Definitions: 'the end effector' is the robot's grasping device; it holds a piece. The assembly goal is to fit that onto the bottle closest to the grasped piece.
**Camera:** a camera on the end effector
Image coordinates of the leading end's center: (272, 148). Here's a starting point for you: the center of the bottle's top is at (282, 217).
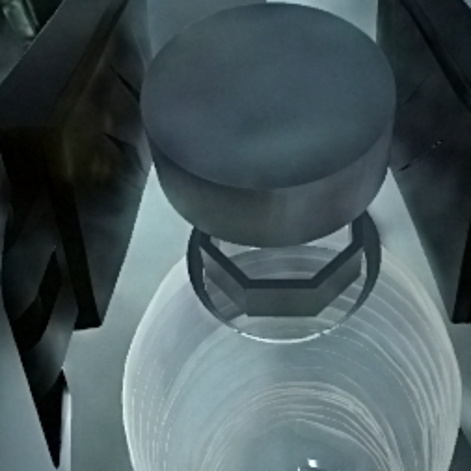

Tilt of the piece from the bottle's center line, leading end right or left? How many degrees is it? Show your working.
Leading end at (272, 148)
10 mm back along its center line: (268, 91)
If it were straight, that would be at (269, 90)
The difference has a component of 0.5 px left
At about 9.24 px/mm, that's 0.5 / 9.24 = 0.1 mm
Its tail end leans asin(0.1 / 10) = 1° that way, so its leading end points right
Answer: 1 degree right
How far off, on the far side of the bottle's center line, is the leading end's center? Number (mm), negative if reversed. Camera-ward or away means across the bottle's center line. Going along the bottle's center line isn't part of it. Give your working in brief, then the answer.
Leading end at (272, 148), bottle at (282, 217)
Gap along the axis ≈ 12.0 mm
Pushed straight on, it lands at (276, 205)
Its miss has a component of 11.7 px away from the camera
Scale that way ≈ 6.28 px/mm
Offset = 11.7 / 6.28 = 1.9 mm
Answer: 1.9
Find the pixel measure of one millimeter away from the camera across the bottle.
6.4
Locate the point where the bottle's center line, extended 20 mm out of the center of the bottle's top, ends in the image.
(276, 115)
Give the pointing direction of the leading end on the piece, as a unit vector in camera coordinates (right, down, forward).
[0.01, 0.61, 0.79]
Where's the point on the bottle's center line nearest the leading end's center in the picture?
(278, 160)
